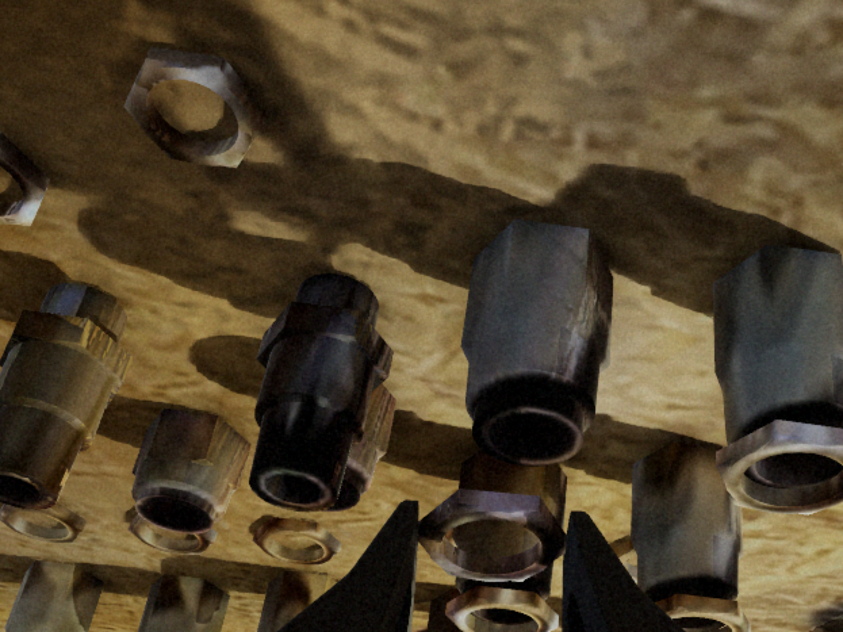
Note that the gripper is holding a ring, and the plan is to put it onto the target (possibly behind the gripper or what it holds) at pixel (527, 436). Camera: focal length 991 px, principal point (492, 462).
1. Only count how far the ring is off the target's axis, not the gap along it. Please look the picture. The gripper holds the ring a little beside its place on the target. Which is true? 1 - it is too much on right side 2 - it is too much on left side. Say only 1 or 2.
2

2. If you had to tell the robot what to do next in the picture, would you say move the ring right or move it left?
I'd say move it right.

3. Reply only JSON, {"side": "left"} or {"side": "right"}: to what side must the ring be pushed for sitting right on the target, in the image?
{"side": "right"}

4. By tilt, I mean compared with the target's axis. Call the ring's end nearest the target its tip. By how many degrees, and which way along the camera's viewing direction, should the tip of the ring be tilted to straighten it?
5° toward the camera

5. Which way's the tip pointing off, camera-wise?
Away from the camera.

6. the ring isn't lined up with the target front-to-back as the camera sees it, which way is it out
back, away from the camera

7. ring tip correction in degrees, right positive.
3

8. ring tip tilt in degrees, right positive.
-3

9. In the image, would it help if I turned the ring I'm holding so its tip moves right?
Yes
